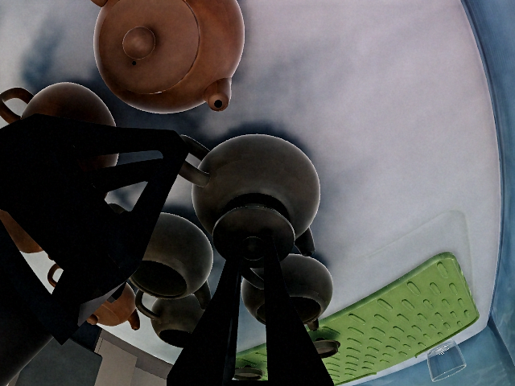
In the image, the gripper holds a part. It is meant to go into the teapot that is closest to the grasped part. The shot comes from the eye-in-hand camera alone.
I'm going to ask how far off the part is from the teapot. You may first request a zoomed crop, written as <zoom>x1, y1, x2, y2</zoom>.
<zoom>190, 160, 320, 290</zoom>
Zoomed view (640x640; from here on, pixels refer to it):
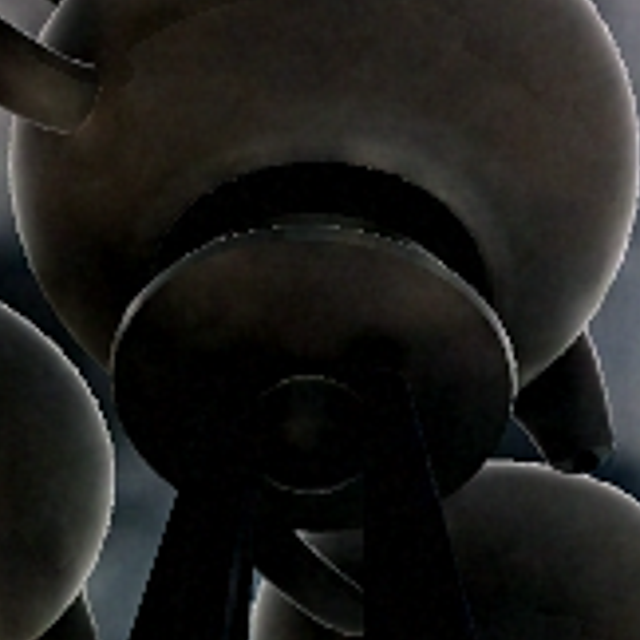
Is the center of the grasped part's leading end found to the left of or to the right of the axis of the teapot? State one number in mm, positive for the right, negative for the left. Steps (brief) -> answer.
Leading end at [315, 338], teapot at [316, 303]
Gap along the axis ≈ 3.0 mm
Pushed straight in, it lands at [315, 321]
Its miss has a component of 0.3 px to the left
Scale that way ≈ 8.63 px/mm
Offset = 0.3 / 8.63 = 0.0 mm
=> 0.0
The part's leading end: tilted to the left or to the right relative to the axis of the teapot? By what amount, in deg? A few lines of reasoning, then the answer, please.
Leading end at [315, 338]
20 mm back along its center line: [308, 463]
If it were straight, that would be at [309, 466]
The difference has a component of 1.8 px to the left
At about 9.68 px/mm, that's 1.8 / 9.68 = 0.2 mm
Its rear end leans asin(0.2 / 20) = 1° that way, so its leading end points to the right
=> right, 1 degree
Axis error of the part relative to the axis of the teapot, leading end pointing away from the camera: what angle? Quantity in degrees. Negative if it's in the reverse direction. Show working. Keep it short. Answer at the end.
If it were straight, the part would be seen about 42° from end-on
It's seen about 41° from end-on
Its rear end leans 42 - 41 = 1° nearer to the camera, so its leading end points further from the camera
=> 1
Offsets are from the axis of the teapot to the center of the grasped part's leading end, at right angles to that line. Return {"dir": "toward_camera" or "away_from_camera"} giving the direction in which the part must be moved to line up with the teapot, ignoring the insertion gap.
{"dir": "toward_camera"}
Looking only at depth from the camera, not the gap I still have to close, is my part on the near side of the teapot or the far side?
It's on the far side.
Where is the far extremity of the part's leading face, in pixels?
[310, 448]
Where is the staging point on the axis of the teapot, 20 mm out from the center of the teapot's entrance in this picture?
[311, 427]
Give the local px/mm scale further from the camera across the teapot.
6.6
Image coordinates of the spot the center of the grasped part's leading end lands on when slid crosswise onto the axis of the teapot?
[316, 320]
